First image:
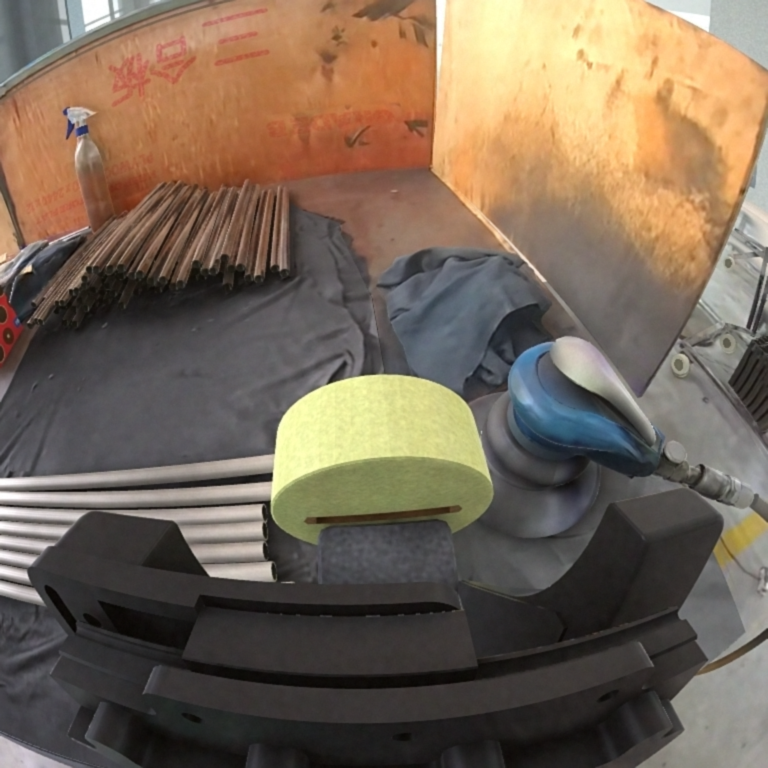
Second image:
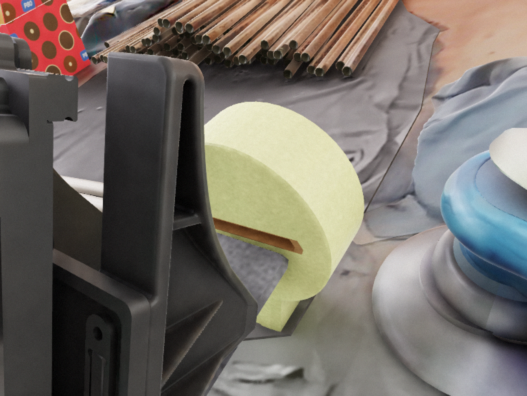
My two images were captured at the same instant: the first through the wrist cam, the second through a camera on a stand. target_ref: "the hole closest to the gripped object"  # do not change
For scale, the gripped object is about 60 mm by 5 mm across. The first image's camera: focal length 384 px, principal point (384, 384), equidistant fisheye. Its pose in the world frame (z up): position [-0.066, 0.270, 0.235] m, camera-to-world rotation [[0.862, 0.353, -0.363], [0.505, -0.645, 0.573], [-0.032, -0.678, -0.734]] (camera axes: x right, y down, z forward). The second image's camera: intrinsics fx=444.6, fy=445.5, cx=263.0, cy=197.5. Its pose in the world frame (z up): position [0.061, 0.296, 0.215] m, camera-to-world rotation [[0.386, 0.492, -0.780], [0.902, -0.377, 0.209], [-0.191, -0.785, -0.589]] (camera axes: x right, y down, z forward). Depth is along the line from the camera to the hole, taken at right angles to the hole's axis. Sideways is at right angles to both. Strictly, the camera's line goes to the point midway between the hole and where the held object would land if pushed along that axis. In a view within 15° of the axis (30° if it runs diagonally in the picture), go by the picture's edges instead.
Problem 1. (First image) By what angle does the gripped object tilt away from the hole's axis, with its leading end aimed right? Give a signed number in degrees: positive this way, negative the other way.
1
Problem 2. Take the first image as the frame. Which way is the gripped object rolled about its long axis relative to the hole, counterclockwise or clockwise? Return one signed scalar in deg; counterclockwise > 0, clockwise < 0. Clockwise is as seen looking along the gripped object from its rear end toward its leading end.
-1
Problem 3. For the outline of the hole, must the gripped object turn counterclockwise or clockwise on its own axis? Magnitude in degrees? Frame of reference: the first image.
Counterclockwise, 1°
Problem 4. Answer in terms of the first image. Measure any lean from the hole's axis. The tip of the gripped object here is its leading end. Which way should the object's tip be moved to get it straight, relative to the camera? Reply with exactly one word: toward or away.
away
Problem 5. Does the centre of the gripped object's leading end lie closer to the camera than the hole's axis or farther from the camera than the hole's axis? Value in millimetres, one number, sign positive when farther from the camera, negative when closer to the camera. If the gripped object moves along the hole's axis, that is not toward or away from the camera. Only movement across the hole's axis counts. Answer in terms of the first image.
6.2
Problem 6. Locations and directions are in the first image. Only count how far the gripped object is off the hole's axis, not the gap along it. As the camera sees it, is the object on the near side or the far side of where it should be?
the far side
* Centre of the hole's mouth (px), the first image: (383, 516)
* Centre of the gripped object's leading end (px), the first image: (383, 522)
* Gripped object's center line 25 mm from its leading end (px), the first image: (388, 576)
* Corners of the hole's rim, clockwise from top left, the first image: (312, 517), (454, 505), (452, 512), (314, 523)
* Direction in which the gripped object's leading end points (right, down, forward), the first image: [-0.07, -0.79, 0.61]
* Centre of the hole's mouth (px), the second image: (238, 230)
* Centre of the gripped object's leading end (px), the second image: (240, 240)
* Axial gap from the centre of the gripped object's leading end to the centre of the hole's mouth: 0.6 mm
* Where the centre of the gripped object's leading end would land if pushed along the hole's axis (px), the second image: (241, 239)
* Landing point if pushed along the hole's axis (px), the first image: (383, 521)
